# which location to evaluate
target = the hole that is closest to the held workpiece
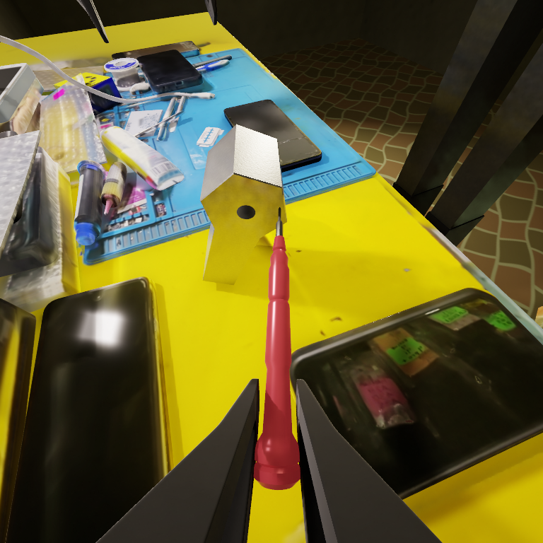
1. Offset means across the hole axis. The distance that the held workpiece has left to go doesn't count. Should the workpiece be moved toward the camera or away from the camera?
away from the camera

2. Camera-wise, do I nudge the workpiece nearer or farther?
farther

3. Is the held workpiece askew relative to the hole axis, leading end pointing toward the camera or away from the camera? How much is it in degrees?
9° toward

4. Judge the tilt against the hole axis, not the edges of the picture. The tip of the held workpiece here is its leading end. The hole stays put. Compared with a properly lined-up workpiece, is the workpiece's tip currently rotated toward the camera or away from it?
The tip is rotated 9° toward the camera.

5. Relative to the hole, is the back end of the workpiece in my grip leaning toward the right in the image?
No

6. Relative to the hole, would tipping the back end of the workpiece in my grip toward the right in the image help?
Yes
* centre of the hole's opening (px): (246, 212)
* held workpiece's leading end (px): (279, 206)
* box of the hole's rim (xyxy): [236, 205, 255, 219]
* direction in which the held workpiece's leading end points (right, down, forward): [0.02, -0.91, 0.41]
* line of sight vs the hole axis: 43°
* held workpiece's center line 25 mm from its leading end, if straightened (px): (283, 241)
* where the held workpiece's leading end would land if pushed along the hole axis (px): (279, 204)
